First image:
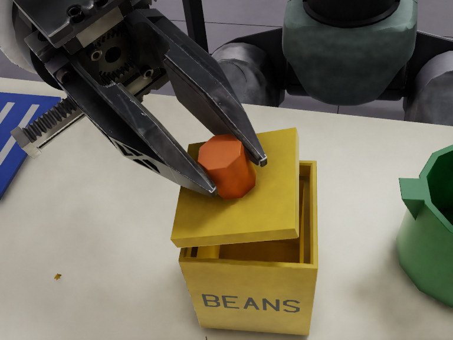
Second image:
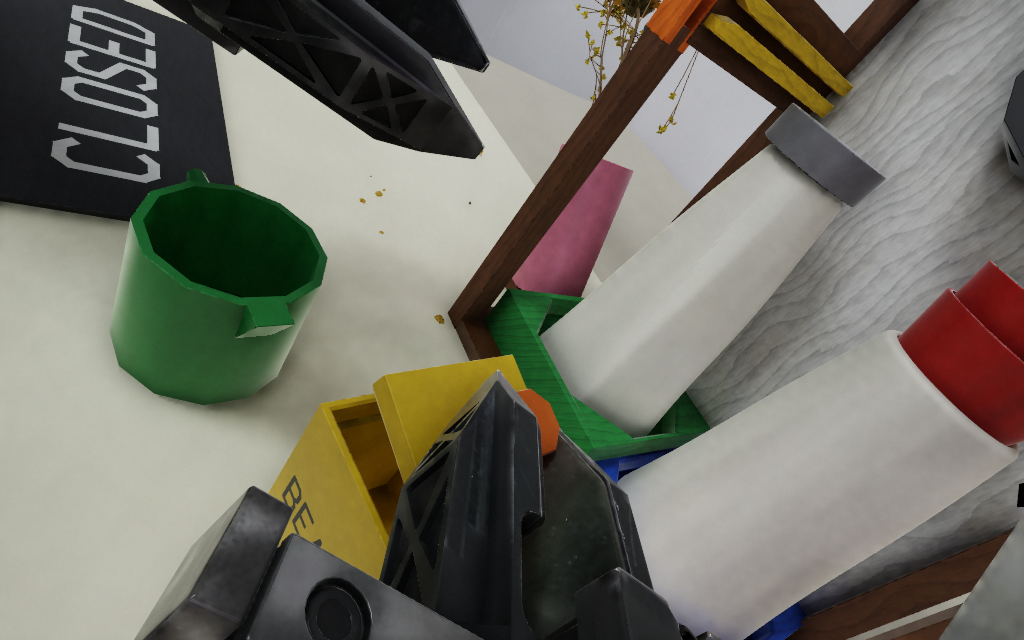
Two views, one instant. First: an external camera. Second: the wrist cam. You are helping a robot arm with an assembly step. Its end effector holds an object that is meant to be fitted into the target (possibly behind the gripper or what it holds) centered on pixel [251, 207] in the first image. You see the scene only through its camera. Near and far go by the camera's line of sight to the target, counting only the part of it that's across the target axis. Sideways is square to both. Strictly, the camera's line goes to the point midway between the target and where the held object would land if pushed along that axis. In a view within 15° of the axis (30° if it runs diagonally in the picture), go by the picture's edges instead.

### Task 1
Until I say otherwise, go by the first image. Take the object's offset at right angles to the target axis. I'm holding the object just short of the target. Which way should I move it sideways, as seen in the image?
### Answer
Right.

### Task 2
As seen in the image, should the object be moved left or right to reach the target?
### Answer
Right

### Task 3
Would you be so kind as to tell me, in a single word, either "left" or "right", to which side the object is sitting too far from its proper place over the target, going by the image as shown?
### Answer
left

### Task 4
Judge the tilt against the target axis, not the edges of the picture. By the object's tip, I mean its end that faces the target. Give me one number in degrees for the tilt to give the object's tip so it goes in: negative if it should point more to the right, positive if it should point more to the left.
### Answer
+14°

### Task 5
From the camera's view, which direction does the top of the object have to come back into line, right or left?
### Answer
Right
